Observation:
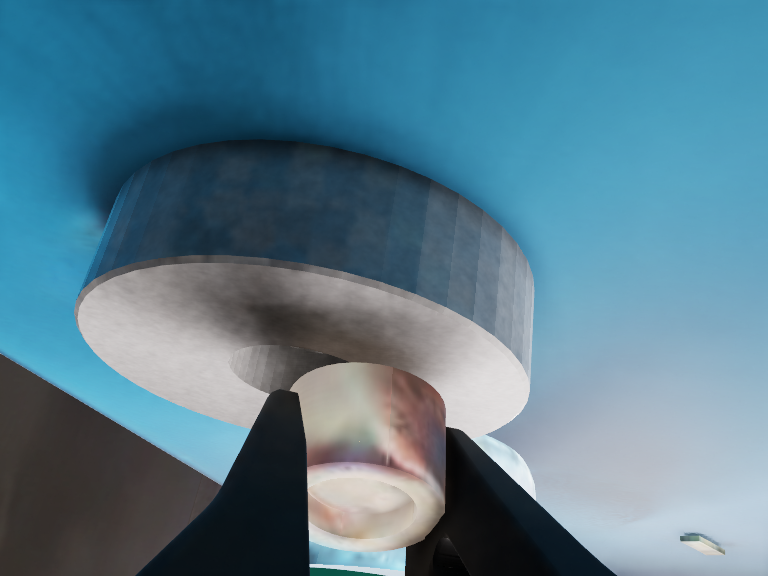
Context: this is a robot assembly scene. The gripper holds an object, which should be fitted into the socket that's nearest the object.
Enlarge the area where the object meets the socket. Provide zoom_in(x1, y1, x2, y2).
zoom_in(120, 106, 590, 576)
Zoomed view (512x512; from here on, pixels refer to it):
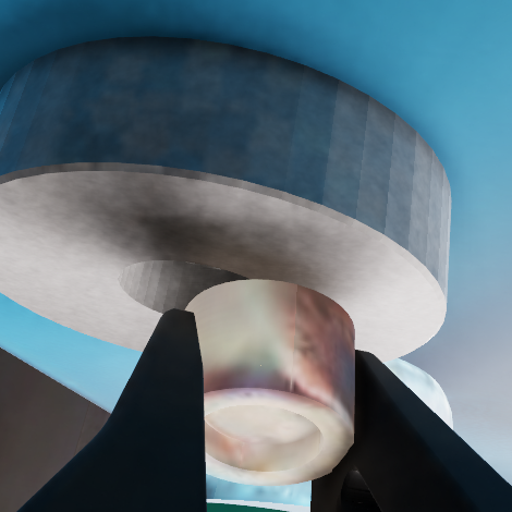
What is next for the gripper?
Swing the object's back end 3° left and 14° to the far side, pivoting on its leading end. Shift the object 9.8 mm left and 7.2 mm to the far side. Then guide it straight in.
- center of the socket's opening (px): (198, 296)
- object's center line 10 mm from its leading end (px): (262, 402)
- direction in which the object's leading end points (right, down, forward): [0.06, -0.74, 0.67]
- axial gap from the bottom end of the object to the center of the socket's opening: 5.6 mm
